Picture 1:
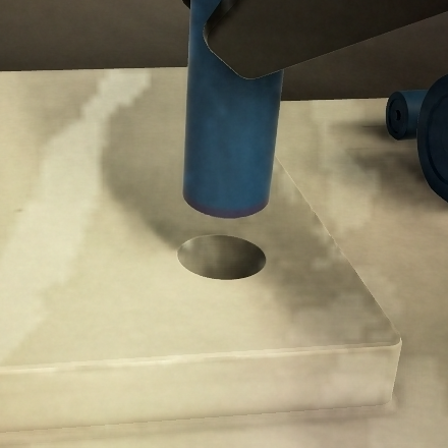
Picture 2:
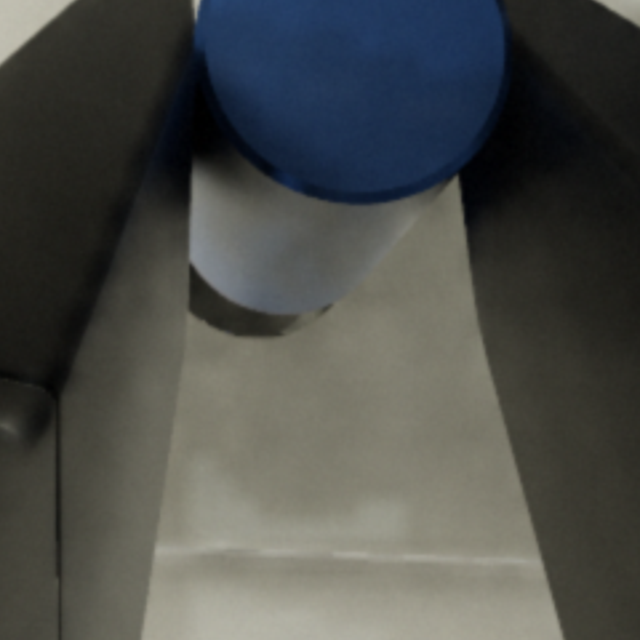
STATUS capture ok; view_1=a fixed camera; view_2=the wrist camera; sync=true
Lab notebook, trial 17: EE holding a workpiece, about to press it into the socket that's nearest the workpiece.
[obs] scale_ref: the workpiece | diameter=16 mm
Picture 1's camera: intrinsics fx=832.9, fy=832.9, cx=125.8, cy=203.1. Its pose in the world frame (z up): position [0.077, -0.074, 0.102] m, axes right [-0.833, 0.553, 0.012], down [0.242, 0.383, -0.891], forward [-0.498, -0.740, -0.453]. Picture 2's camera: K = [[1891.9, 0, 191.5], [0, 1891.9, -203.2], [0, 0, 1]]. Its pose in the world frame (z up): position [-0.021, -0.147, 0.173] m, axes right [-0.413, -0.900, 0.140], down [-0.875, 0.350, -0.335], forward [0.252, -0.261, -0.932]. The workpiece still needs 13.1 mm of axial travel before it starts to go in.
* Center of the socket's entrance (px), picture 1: (221, 255)
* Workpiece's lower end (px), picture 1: (225, 195)
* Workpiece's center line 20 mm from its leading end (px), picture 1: (233, 98)
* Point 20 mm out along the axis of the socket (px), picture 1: (228, 161)
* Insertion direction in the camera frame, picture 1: [-0.01, 0.89, 0.45]
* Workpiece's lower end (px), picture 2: (282, 204)
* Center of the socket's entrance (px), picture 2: (256, 227)
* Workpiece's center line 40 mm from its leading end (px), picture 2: (336, 82)
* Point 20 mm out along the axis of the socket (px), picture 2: (305, 193)
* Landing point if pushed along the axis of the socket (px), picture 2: (252, 226)
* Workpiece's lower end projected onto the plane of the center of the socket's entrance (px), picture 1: (221, 256)
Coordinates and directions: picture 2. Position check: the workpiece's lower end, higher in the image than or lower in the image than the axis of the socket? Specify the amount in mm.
0 mm
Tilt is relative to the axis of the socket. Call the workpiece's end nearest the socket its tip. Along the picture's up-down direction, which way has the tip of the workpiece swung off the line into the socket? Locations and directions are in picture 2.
Downward
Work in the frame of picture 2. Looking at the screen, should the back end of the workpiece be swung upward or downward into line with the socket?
downward
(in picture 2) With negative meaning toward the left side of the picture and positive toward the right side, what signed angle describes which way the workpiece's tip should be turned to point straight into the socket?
-6°
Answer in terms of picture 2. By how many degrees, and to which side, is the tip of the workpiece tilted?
6° to the right
